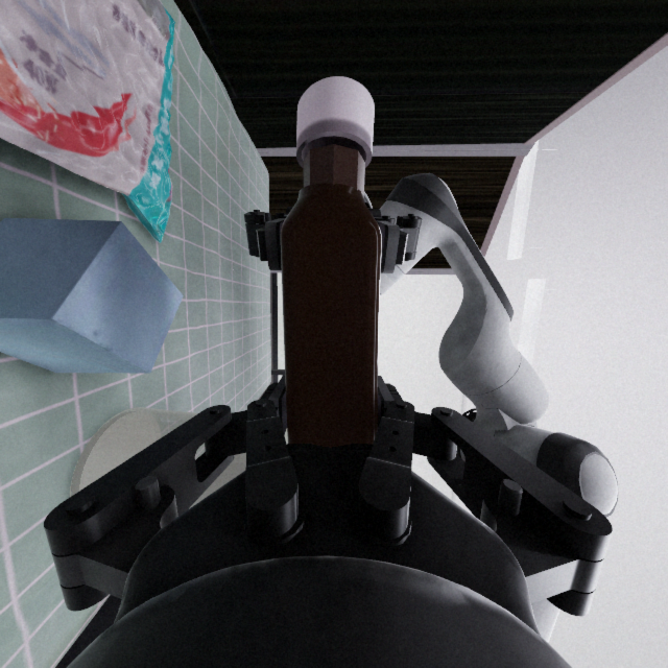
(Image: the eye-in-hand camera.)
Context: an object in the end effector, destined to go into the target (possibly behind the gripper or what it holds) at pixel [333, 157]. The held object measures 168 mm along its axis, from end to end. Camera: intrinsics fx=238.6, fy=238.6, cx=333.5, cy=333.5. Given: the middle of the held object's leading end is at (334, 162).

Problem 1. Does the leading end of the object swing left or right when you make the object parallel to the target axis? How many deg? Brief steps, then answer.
Leading end at (334, 162)
50 mm back along its center line: (333, 267)
If it were straight, that would be at (332, 266)
The difference has a component of 0.9 px right
At about 1.89 px/mm, that's 0.9 / 1.89 = 0.5 mm
Its rear end leans asin(0.5 / 50) = 1° that way, so its leading end points left
=> right, 1 degree
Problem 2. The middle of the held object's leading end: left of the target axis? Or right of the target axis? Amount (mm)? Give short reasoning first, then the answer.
Leading end at (334, 162), target at (333, 157)
Gap along the axis ≈ 2.1 mm
Pushed straight in, it lands at (334, 157)
Its miss has a component of 0.4 px right
Scale that way ≈ 2.03 px/mm
Offset = 0.4 / 2.03 = 0.2 mm
=> right, 0.2 mm
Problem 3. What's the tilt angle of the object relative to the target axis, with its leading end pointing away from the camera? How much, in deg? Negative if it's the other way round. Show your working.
If it were straight, the object would be seen about 63° from end-on
It's seen about 65° from end-on
Its rear end leans 65 - 63 = 2° away from the camera, so its leading end points toward the camera
=> -2
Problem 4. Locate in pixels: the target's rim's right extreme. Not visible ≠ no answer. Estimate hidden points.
(366, 158)
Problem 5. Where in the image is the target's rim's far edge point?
(333, 174)
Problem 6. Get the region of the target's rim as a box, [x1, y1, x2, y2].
[301, 136, 366, 174]
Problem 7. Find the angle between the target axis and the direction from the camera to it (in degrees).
62 degrees
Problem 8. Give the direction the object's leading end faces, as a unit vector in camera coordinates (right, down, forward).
[0.01, -0.98, -0.19]
